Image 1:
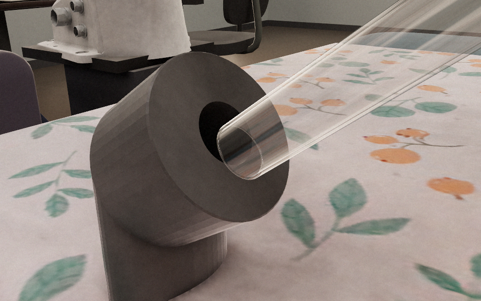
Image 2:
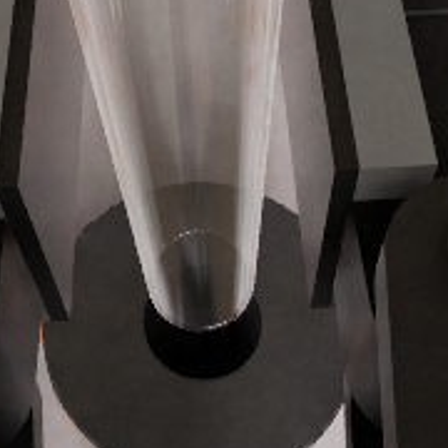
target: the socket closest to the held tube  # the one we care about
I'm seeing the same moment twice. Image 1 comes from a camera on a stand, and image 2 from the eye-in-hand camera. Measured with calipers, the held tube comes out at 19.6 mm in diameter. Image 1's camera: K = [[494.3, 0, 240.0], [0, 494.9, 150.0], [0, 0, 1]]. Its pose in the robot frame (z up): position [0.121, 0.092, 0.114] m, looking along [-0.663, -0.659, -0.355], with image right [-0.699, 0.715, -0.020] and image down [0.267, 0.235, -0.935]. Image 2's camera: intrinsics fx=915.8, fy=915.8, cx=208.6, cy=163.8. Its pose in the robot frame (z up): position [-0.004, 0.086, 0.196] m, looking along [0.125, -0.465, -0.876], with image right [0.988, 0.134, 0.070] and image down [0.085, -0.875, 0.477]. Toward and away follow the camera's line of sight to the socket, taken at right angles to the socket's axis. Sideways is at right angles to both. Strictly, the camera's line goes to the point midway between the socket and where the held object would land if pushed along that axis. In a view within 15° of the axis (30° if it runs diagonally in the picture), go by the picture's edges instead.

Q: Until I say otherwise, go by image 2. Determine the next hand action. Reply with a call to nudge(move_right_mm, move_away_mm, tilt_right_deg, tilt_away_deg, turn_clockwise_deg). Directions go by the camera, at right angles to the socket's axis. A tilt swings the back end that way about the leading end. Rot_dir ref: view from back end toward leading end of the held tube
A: nudge(1.6, -7.2, 4, 5, 0)
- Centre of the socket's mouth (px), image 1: (226, 132)
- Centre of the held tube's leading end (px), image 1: (240, 151)
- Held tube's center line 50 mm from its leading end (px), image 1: (370, 67)
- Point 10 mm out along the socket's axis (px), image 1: (247, 120)
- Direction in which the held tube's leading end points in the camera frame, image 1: [-0.66, 0.43, 0.62]
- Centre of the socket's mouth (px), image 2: (202, 320)
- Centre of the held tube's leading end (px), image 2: (200, 279)
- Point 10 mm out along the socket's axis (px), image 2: (206, 301)
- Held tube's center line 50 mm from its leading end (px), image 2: (191, 171)
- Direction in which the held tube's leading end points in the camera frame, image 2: [0.02, 0.41, 0.91]
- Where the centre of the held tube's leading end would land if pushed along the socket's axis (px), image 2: (200, 282)
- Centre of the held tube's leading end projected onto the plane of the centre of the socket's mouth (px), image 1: (236, 153)
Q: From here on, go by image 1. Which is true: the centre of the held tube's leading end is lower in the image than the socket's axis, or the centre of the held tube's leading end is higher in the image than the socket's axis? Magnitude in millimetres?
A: Lower, 7 mm
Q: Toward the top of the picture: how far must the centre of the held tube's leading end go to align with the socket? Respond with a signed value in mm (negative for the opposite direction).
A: 7
